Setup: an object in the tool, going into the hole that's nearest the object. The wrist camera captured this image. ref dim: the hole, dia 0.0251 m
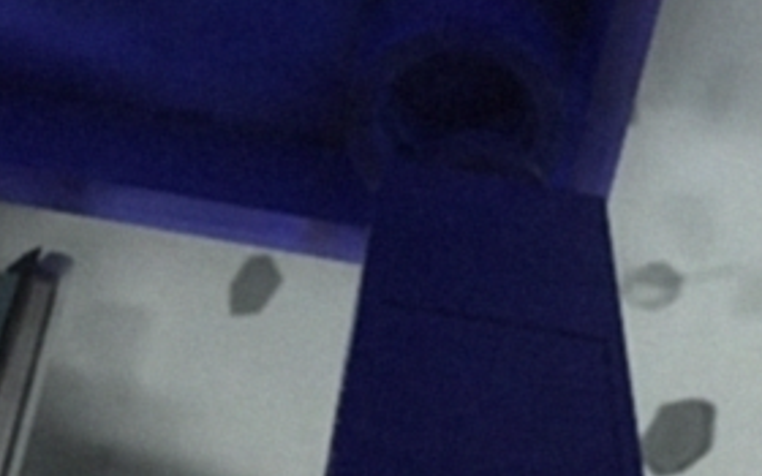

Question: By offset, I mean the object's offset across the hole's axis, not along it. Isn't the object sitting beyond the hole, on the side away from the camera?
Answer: Yes

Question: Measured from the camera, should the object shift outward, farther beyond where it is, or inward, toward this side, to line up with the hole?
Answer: Inward

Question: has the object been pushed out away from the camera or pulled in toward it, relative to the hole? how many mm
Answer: pushed out away from the camera, 8.8 mm

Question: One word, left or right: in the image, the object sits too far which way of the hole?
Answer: right
